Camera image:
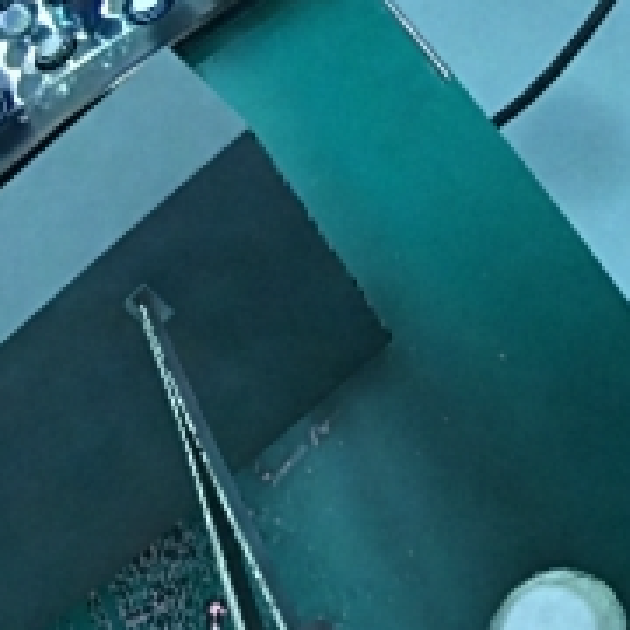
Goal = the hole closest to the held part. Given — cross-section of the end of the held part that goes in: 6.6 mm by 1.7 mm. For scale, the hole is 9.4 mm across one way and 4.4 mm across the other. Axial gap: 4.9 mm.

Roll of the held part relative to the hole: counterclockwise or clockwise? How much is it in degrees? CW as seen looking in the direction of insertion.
Hard to tell from this view: somewhere between 13.0° clockwise and 19.0° counterclockwise. A closer look or another angle would help.

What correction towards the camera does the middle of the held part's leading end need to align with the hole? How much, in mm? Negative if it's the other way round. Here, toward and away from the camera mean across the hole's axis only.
-5

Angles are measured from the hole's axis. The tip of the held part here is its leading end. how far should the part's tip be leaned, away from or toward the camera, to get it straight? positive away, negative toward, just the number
+11.4°

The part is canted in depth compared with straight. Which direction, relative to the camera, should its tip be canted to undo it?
Away from the camera

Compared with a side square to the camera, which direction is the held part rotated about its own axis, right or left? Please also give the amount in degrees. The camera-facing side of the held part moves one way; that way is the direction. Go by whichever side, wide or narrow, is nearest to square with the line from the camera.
Can't tell exactly from this view: somewhere between 41.0° left and 9.0° left. A closer look or another angle would help.

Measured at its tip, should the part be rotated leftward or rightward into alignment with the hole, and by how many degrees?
Leftward, 13.3°

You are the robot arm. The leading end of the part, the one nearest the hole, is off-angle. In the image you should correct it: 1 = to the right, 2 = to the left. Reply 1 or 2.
2

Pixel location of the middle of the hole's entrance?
[148, 308]

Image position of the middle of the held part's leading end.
[148, 311]

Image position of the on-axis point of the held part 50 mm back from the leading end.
[264, 611]

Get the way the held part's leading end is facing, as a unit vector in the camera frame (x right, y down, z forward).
[-0.36, -0.80, 0.47]

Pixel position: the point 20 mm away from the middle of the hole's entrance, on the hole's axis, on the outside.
[207, 390]

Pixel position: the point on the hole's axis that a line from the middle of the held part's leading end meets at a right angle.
[161, 326]

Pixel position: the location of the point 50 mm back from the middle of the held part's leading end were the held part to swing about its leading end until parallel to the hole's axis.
[326, 555]

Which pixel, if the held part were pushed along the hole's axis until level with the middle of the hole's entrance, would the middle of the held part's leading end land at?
[135, 292]
